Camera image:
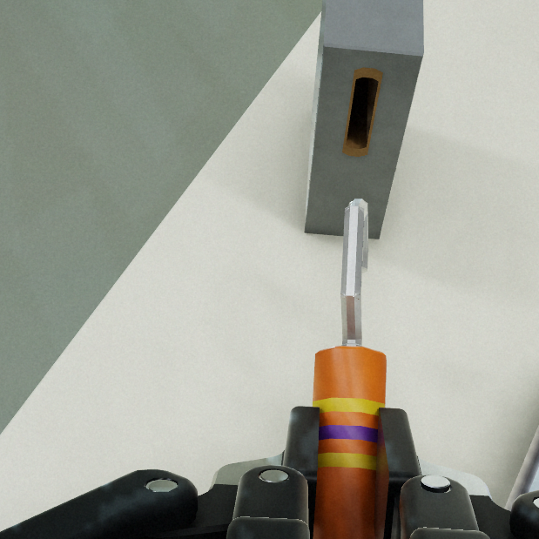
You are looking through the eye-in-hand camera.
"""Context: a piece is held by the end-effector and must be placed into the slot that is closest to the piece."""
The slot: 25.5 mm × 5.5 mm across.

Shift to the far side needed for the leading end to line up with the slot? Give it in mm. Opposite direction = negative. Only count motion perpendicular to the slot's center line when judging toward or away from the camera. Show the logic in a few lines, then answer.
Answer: Leading end at (358, 199), slot at (361, 114)
Gap along the axis ≈ 26.7 mm
Pushed straight in, it lands at (361, 113)
Its miss has a component of 1.1 px to the near side
Scale that way ≈ 2.8 px/mm
Offset = 1.1 / 2.8 = 0.4 mm
=> 0.4

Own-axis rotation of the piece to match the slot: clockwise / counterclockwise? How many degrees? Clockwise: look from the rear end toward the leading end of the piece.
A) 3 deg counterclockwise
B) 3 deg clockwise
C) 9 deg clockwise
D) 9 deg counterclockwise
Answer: C

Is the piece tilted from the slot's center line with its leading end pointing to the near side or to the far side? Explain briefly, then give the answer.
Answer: If it were straight, the piece would be seen about 53° from end-on
It's seen about 65° from end-on
Its rear end leans 65 - 53 = 12° to the far side, so its leading end points to the near side
=> near side

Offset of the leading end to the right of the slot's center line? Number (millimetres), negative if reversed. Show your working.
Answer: Leading end at (358, 199), slot at (361, 114)
Gap along the axis ≈ 26.7 mm
Pushed straight in, it lands at (361, 113)
Its miss has a component of 0.1 px left
Scale that way ≈ 3.96 px/mm
Offset = 0.1 / 3.96 = 0.0 mm
=> 0.0

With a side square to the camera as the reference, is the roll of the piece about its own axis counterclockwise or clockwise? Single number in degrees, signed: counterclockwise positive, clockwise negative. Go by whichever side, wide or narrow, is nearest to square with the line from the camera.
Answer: 4

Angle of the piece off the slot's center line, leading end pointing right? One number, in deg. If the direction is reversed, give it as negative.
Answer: 1

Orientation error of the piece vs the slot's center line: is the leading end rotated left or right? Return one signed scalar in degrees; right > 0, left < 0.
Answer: 1

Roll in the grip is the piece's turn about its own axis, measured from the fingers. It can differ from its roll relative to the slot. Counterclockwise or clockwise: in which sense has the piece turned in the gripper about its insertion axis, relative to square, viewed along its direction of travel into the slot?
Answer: Counterclockwise

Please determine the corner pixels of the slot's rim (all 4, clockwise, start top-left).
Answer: (356, 76), (379, 78), (365, 149), (345, 147)

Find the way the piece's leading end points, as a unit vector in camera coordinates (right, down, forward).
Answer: [0.05, -0.97, 0.24]

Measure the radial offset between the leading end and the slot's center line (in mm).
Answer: 0.4
